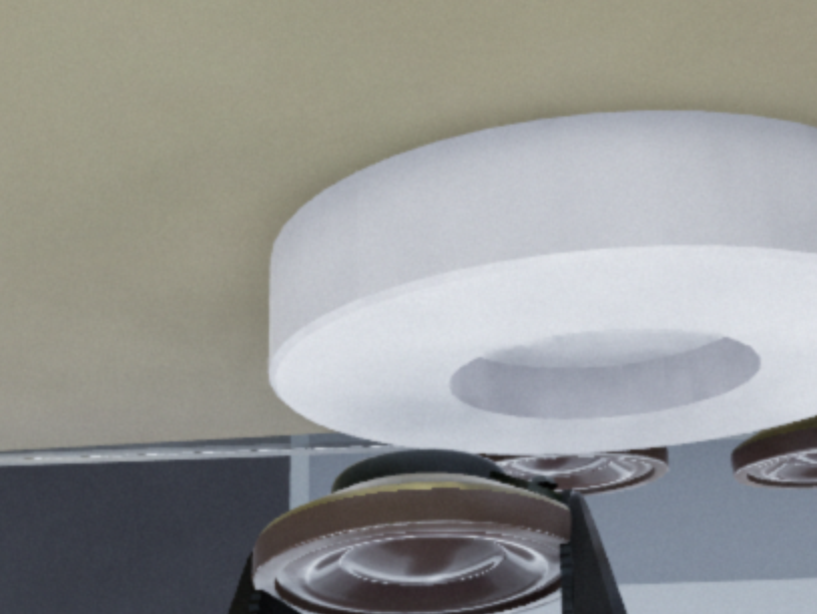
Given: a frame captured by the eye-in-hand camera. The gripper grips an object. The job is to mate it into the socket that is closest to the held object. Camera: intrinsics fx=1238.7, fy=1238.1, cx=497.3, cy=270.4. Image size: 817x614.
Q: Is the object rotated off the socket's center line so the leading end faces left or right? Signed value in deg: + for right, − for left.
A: -1
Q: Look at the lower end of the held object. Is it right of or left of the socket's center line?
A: Left
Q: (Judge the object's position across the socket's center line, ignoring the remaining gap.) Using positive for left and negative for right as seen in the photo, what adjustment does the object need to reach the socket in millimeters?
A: -19.6 mm
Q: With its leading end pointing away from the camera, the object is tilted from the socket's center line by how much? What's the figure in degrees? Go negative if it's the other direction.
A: +10
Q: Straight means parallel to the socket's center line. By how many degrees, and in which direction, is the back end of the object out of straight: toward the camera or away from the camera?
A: 10°, toward the camera
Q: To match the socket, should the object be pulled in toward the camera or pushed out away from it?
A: Pushed out
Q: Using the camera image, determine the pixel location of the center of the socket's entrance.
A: (604, 378)
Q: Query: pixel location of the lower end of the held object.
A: (420, 480)
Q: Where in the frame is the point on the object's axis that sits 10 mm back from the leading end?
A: (424, 576)
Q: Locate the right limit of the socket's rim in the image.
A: (759, 369)
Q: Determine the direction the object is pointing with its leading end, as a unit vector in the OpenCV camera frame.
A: [-0.06, -0.85, 0.52]
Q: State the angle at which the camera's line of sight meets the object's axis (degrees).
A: 68°
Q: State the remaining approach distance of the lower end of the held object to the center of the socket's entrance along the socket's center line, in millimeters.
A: 10.0 mm
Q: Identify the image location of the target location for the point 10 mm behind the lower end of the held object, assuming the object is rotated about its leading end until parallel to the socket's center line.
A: (423, 580)
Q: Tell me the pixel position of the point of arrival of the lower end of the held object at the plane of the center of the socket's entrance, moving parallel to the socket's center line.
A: (418, 385)
